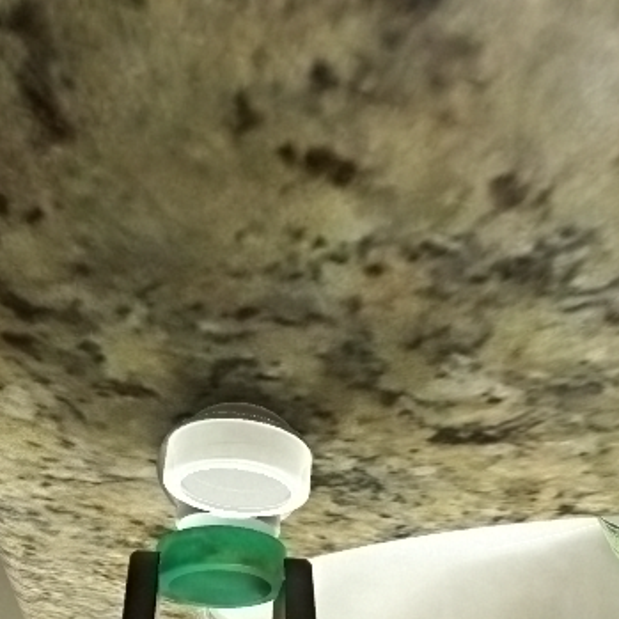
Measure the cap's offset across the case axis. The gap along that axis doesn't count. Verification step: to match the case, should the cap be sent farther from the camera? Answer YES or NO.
YES
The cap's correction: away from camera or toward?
Away from the camera.
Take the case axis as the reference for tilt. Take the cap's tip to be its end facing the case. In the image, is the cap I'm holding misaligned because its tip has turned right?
No
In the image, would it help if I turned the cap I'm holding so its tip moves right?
Yes
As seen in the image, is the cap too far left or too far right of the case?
Too far left
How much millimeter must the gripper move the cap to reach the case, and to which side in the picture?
0.8 mm to the right
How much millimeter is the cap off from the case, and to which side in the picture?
0.8 mm to the left
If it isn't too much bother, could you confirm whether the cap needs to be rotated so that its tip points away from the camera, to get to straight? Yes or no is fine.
No
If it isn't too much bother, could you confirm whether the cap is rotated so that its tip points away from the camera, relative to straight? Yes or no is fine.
Yes
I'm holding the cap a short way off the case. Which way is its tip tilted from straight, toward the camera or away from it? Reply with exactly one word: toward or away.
away
